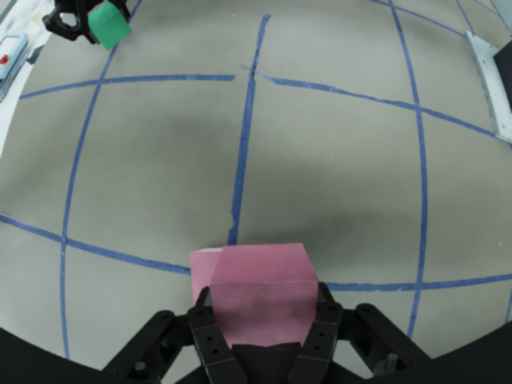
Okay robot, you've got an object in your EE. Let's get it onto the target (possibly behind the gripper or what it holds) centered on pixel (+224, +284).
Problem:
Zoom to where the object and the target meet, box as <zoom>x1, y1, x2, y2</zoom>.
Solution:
<zoom>140, 120, 380, 360</zoom>
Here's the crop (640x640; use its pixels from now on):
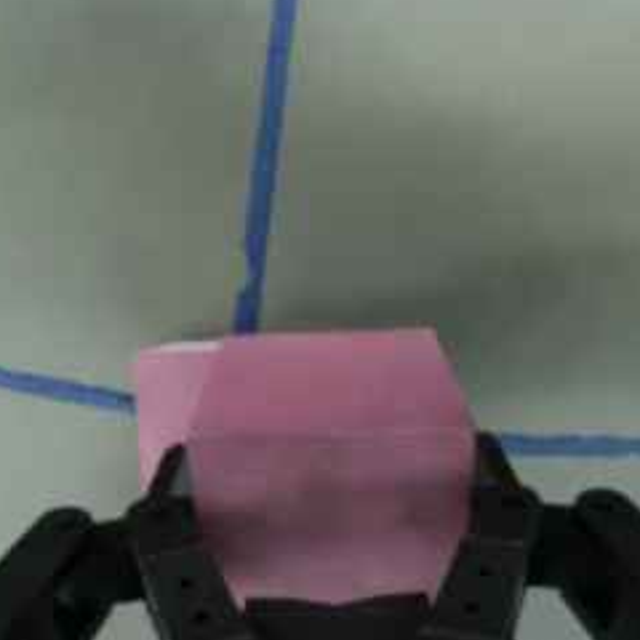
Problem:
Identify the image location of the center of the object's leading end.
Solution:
(330, 421)
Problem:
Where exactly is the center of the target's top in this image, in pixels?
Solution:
(224, 439)
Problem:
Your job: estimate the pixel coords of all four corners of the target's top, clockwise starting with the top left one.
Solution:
(129, 353), (309, 343), (322, 521), (146, 526)
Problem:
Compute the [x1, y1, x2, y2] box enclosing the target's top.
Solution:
[129, 343, 322, 526]
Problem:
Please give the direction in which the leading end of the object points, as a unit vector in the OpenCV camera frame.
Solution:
[0.01, -0.15, 0.99]
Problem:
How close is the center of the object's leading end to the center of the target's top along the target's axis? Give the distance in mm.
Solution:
Hard to tell when looking along the axis: about 1 to 24 mm. A look from the side would settle it.
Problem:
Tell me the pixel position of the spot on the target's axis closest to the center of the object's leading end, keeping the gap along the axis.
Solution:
(216, 451)
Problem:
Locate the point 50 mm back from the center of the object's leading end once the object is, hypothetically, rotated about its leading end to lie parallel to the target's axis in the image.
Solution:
(333, 462)
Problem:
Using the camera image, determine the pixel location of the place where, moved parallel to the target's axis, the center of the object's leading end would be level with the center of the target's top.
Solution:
(329, 411)
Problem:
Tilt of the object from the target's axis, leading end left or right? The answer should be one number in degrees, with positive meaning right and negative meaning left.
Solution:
-0.1
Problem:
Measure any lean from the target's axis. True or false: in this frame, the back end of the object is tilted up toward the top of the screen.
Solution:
False
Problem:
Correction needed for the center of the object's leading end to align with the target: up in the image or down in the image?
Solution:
down
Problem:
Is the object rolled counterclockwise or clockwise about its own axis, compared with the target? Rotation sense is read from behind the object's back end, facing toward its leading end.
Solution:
clockwise
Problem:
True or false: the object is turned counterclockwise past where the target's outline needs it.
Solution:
False
